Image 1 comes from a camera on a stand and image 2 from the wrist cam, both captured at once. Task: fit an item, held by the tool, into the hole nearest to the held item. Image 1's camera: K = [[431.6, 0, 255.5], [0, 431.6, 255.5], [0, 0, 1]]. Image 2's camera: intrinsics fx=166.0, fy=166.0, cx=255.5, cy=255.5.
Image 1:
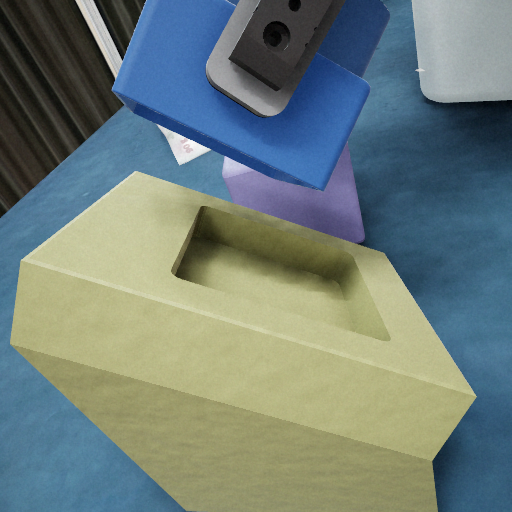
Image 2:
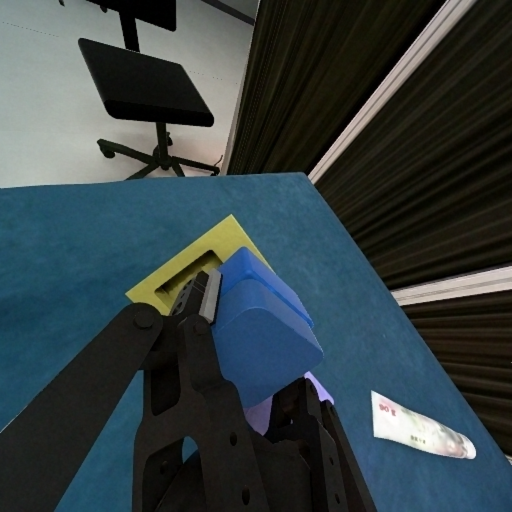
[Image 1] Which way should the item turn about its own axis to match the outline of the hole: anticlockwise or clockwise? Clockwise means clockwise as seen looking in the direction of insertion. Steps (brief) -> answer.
Across its leading end, its midline runs from [121, 102] to [295, 185]
Matched to the hole, that would run from [123, 104] to [298, 185]
So it's rolled about 8° anticlockwise
Answer: clockwise
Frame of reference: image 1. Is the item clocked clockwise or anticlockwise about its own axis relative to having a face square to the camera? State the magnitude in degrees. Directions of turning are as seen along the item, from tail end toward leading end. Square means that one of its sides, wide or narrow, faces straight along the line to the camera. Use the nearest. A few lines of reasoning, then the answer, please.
Across its leading end, its midline runs from [121, 102] to [295, 185]
Square to the camera, that would run from [122, 104] to [297, 185]
So it's rolled about 5° anticlockwise
Answer: 5° anticlockwise
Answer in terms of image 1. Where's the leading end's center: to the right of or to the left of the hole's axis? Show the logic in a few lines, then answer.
Leading end at [213, 146], hole at [280, 261]
Gap along the axis ≈ 27.7 mm
Pushed straight in, it lands at [192, 220]
Its miss has a component of 97.0 px to the left
Scale that way ≈ 2.84 px/mm
Offset = 97.0 / 2.84 = 34.2 mm
Answer: left
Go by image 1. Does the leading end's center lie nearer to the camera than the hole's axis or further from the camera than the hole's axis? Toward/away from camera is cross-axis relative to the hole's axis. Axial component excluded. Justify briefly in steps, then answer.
Image 1: leading end at [213, 146], hole at [280, 261]
Image 2: leading end at [242, 298], hole at [205, 297]
Let g be the gap along the axis, d the offset away from image 1's camera, and s the offset to the right in image 1
s ≈ -34.2 mm
In image 1 it looks 27.8 mm out along the axis: 0.93 g + 0.37 d + 0.05 s = 27.8
In image 2 it looks 26.0 mm across the axis (right is positive): 0.86 d - 0.52 s = 26.0
Solving: g = 27.9 mm, d = 9.6 mm
Answer: further
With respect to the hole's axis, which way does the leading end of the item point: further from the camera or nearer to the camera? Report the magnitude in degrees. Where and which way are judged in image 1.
15° nearer
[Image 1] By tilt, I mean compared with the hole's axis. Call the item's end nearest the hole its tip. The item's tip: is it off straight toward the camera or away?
Toward, by 15°.
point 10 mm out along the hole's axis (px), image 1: [290, 236]
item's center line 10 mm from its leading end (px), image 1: [225, 118]
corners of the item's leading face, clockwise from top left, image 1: [108, 89], [327, 193], [274, 179], [129, 111]
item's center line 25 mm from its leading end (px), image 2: [246, 323]
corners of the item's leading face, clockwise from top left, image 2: [181, 302], [243, 244], [297, 294], [242, 338]
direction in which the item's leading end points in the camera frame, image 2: [-0.16, -0.43, 0.89]
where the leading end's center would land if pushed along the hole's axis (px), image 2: [242, 285]
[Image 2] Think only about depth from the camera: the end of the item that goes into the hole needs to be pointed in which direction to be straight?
Away from the camera
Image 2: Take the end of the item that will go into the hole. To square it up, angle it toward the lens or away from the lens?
Away from the lens
